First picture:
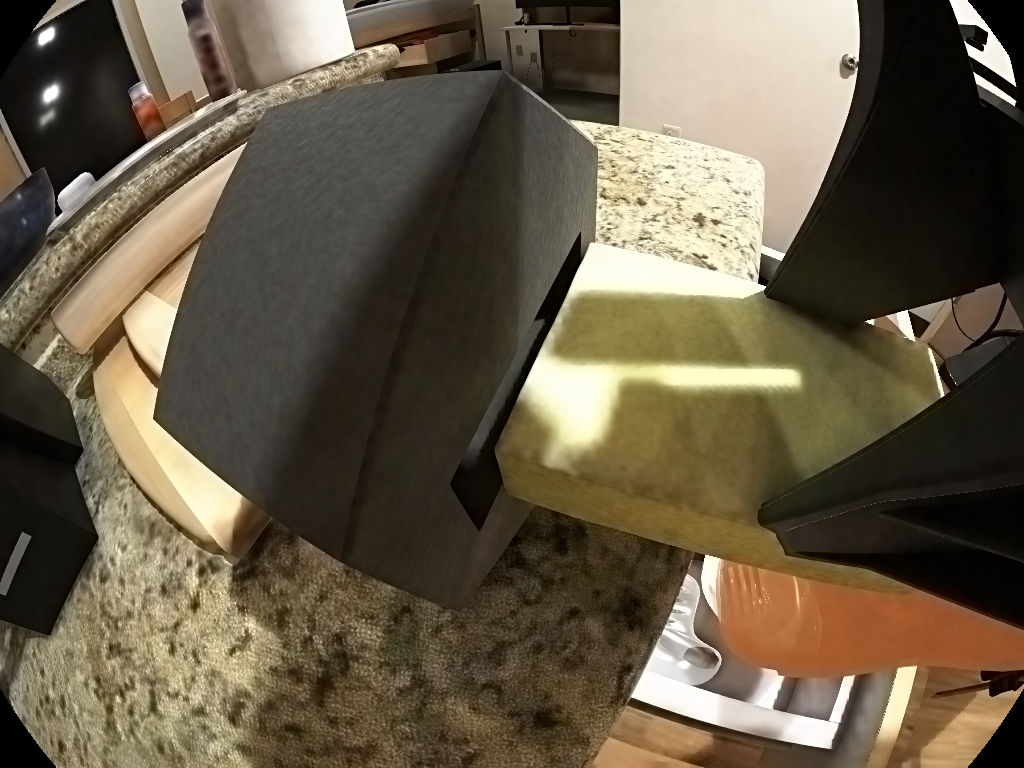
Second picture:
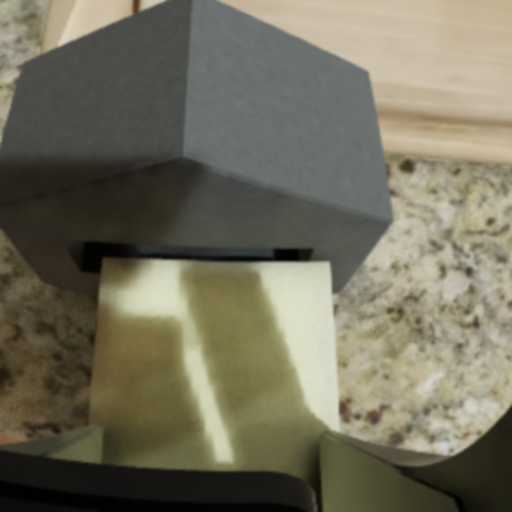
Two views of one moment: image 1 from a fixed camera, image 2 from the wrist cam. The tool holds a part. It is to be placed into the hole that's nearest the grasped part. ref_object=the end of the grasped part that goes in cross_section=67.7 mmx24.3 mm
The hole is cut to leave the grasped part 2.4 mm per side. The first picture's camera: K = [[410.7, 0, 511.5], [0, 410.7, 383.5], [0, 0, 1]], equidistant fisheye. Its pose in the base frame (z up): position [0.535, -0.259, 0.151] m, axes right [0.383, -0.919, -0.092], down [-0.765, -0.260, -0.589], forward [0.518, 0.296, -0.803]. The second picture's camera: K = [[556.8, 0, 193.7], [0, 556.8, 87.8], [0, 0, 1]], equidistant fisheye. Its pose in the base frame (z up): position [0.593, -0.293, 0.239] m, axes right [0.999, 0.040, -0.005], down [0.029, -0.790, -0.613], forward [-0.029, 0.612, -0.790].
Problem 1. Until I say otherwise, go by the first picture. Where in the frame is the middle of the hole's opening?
[535, 368]
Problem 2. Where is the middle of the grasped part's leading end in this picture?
[552, 355]
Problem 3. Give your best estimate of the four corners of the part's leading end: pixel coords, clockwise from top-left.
[589, 240], [586, 302], [504, 495], [491, 448]
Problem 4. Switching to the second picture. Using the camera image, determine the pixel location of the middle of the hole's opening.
[188, 263]
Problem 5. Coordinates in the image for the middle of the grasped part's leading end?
[215, 272]
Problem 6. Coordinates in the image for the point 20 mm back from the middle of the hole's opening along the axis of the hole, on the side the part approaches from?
[185, 326]
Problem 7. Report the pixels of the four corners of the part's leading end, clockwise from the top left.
[102, 254], [331, 260], [315, 284], [113, 279]
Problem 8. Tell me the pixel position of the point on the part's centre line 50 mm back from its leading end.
[211, 433]
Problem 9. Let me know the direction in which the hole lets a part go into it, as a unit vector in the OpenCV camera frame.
[0.04, -0.79, 0.61]
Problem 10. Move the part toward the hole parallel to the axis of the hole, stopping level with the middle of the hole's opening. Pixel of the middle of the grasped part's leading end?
[216, 269]
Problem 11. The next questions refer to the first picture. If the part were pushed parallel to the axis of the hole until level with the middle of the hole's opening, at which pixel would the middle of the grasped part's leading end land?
[548, 354]
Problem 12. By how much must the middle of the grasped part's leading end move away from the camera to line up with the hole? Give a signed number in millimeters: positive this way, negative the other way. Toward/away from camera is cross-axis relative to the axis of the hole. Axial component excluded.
-9
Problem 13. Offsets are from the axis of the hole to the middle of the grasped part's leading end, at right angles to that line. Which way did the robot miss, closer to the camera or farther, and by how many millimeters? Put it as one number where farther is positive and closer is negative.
+9 mm
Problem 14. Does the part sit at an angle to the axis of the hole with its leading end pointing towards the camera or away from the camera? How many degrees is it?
Towards, 1 degree
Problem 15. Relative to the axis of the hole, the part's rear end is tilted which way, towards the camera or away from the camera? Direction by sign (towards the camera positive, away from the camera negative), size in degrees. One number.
-1
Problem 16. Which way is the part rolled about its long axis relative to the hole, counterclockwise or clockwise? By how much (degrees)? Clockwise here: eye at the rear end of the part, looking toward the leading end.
0 degrees
